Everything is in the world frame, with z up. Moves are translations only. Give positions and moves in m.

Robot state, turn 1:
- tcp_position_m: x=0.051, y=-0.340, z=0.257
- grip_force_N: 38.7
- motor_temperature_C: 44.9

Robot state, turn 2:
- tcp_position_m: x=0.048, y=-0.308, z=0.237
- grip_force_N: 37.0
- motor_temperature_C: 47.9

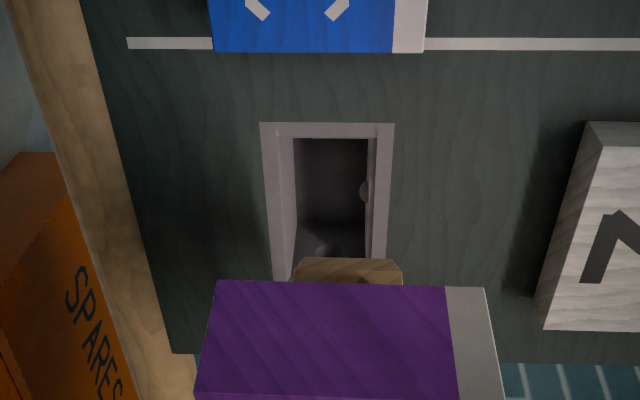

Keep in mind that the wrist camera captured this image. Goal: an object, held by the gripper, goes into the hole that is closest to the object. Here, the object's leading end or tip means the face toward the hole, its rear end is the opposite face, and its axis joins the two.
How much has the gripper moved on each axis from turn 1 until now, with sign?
x=-0.003, y=0.032, z=-0.020
